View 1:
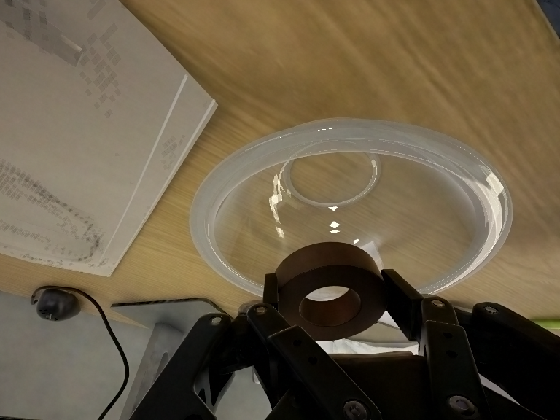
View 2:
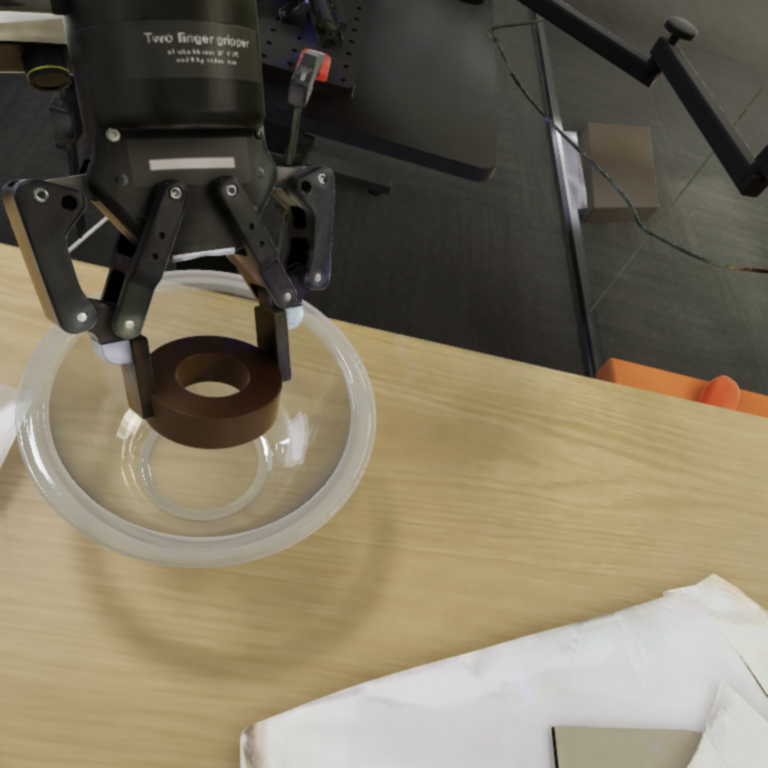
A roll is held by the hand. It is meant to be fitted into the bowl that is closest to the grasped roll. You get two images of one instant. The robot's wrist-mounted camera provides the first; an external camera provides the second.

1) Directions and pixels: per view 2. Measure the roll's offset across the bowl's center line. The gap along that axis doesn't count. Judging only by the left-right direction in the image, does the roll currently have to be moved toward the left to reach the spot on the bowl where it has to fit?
Yes

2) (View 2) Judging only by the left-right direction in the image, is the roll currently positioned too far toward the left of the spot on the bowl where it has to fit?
No

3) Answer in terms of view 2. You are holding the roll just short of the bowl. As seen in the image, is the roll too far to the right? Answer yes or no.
Yes

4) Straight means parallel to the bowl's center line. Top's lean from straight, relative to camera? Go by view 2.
18° away from the camera.

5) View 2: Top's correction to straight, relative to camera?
18° toward the camera.

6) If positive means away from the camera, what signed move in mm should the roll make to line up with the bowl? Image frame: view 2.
+13 mm

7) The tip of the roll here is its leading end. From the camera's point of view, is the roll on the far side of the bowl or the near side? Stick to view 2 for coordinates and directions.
The near side

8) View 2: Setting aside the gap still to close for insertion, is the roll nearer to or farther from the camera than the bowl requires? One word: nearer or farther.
nearer
